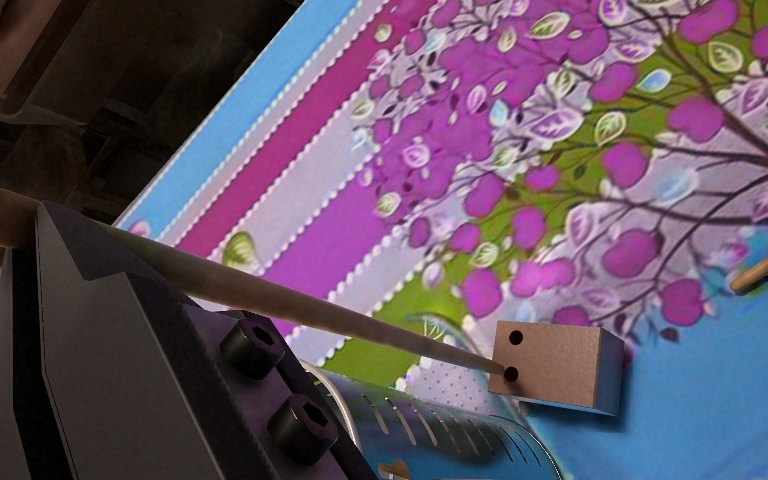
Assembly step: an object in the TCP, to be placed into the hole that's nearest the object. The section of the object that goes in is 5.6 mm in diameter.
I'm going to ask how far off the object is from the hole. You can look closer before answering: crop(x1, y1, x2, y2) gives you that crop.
crop(440, 320, 540, 420)
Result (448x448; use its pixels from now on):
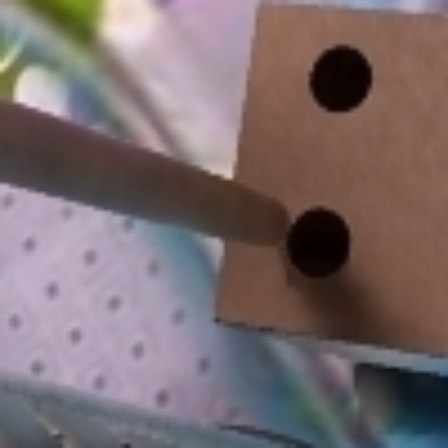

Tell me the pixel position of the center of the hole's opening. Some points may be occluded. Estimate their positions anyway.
(318, 242)

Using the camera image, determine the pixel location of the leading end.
(272, 224)

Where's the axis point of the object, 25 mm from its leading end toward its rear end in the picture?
(190, 199)

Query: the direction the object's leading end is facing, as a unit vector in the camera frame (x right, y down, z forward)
[0.46, 0.27, 0.85]

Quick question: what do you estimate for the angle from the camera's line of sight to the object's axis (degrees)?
17.4

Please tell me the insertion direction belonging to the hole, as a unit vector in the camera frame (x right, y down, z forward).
[0.61, 0.32, 0.73]

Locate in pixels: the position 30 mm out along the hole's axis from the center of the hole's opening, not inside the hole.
(165, 189)

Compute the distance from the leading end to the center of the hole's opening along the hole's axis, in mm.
4

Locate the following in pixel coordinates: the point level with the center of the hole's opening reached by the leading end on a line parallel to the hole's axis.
(289, 230)

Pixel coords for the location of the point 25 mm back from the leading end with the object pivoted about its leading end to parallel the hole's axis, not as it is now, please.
(143, 179)

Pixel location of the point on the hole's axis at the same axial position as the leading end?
(302, 236)

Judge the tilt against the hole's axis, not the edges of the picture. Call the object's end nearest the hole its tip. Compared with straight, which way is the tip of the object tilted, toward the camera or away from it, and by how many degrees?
Away from the camera, 11.2°

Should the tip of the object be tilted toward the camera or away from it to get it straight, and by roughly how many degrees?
Toward the camera, 11.2°

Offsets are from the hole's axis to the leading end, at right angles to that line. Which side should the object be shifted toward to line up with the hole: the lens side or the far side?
the lens side
